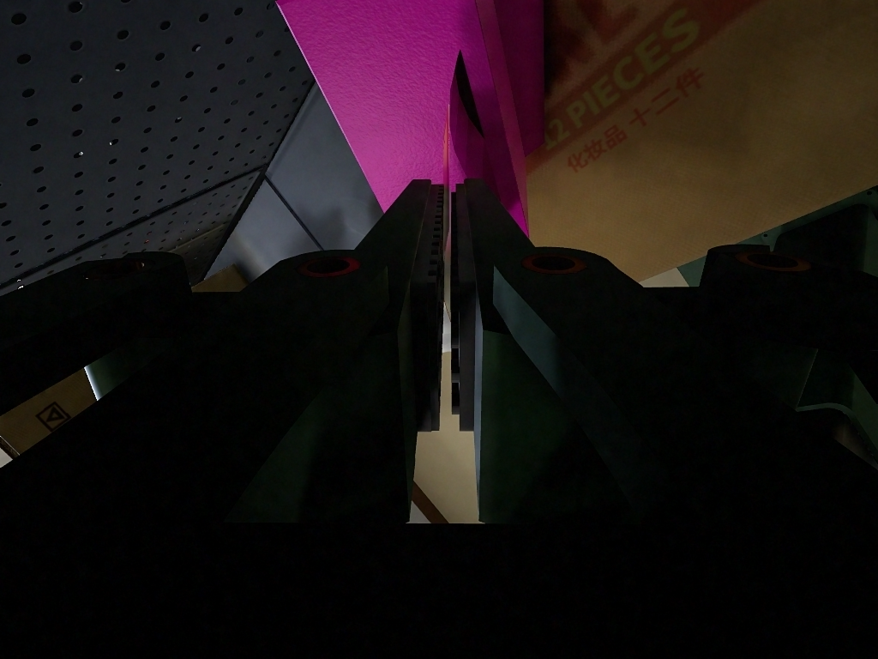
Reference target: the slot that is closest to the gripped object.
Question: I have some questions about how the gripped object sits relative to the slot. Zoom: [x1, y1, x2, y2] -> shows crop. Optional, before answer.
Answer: [230, 10, 590, 370]
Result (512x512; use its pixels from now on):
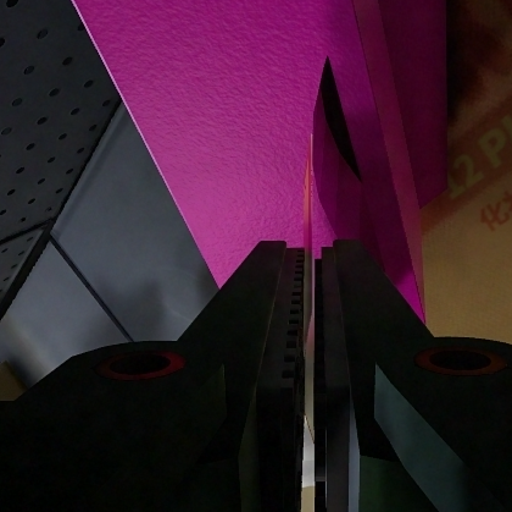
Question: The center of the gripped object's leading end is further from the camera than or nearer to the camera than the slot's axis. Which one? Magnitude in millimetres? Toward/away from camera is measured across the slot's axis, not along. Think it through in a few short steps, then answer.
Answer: Leading end at (330, 251), slot at (341, 194)
Gap along the axis ≈ 6.1 mm
Pushed straight in, it lands at (331, 233)
Its miss has a component of 39.4 px further from the camera
Scale that way ≈ 4.1 px/mm
Offset = 39.4 / 4.1 = 9.6 mm
Answer: further, 9.6 mm
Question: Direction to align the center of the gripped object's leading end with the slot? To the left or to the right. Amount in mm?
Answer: right, 1.6 mm
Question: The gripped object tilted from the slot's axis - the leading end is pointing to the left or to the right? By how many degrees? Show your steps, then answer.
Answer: Leading end at (330, 251)
10 mm back along its center line: (331, 281)
If it were straight, that would be at (328, 283)
The difference has a component of 2.7 px to the right
At about 4.94 px/mm, that's 2.7 / 4.94 = 0.5 mm
Its tail end leans asin(0.5 / 10) = 3° that way, so its leading end points to the left
Answer: left, 3°
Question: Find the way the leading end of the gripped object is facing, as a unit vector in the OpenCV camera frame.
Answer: [0.01, -0.77, 0.63]
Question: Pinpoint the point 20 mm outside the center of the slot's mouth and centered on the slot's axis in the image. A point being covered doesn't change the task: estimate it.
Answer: (338, 258)
